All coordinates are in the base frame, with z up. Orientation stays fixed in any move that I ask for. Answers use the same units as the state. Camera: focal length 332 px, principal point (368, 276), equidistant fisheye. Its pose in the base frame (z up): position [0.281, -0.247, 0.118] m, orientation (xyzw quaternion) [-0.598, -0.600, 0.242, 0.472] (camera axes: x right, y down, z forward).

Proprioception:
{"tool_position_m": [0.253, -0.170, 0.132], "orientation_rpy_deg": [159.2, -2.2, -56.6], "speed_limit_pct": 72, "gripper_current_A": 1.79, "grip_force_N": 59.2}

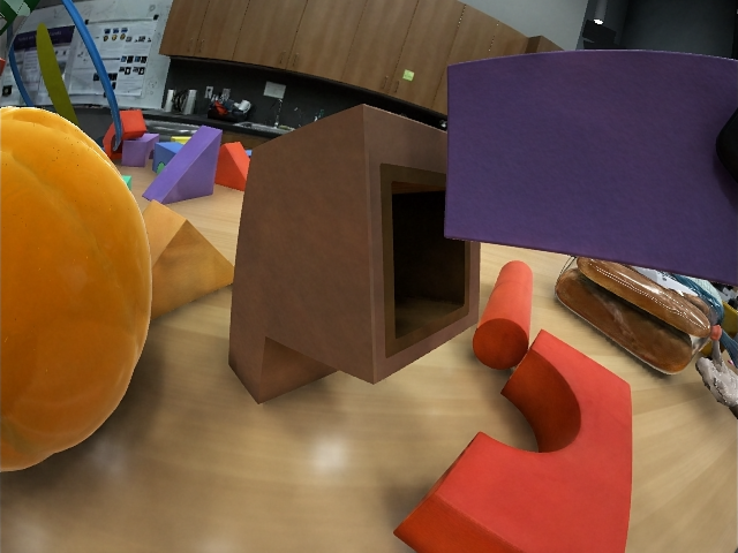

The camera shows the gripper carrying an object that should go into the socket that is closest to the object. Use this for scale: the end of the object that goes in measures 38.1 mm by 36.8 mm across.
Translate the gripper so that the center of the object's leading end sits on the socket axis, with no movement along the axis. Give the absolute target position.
[0.261, -0.163, 0.109]
